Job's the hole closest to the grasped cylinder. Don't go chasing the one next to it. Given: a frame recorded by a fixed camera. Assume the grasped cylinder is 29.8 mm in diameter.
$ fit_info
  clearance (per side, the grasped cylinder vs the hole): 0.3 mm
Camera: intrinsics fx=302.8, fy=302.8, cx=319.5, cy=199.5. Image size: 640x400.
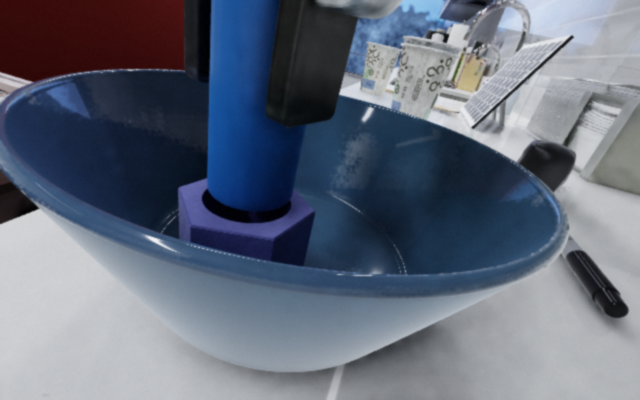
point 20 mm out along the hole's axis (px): (253, 145)
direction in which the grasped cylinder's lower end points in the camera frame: [-0.21, 0.82, 0.53]

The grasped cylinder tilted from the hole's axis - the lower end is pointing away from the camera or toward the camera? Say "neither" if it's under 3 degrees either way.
away

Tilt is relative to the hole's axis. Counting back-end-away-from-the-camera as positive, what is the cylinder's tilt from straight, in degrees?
-5 degrees
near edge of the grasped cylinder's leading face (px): (248, 212)
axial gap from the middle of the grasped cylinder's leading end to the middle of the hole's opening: 2.7 mm
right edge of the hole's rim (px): (291, 203)
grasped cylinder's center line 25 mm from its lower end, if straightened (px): (258, 118)
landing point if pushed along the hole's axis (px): (250, 194)

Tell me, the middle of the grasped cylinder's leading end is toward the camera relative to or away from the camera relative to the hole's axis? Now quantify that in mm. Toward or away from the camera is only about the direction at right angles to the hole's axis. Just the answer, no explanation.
away, 3.9 mm

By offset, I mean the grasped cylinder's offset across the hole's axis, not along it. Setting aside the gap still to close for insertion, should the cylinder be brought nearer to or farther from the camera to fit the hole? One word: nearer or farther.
nearer

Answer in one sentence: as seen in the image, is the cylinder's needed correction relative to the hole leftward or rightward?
Its needed correction is leftward.

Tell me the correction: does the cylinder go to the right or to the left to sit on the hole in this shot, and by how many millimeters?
To the left, 0.7 millimeters
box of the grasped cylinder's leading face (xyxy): [207, 167, 292, 212]
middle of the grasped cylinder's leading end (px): (251, 187)
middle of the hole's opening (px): (248, 199)
